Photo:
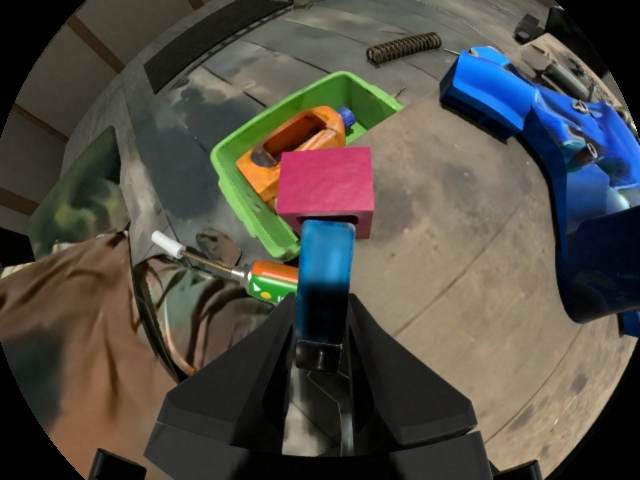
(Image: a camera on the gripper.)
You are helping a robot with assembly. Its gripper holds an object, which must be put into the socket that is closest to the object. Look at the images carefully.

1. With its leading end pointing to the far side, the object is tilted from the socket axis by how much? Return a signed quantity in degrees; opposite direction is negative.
-13
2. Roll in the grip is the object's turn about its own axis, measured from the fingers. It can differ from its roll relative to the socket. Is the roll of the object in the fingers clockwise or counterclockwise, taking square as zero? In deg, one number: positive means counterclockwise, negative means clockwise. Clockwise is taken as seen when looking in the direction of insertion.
8
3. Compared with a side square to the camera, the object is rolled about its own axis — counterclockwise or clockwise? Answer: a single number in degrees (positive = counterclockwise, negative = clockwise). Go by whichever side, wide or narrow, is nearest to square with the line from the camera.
7
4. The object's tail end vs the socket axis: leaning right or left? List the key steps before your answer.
Leading end at (329, 221)
50 mm back along its center line: (320, 322)
If it were straight, that would be at (327, 329)
The difference has a component of 7.2 px left
At about 2.11 px/mm, that's 7.2 / 2.11 = 3.4 mm
Its tail end leans asin(3.4 / 50) = 4° that way, so its leading end points right
Answer: left
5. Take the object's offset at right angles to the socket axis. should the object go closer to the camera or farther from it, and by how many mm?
farther from the camera, 3.7 mm
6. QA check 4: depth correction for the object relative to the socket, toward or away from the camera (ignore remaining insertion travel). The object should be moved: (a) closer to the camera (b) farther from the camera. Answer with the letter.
b
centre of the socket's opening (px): (327, 220)
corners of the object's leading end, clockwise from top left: (302, 218), (355, 223), (355, 224), (307, 220)
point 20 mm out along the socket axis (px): (327, 261)
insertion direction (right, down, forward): [0.03, -0.98, 0.21]
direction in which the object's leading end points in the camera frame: [0.09, -1.00, -0.01]
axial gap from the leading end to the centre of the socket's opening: 1.6 mm
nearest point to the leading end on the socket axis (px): (327, 223)
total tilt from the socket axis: 13°
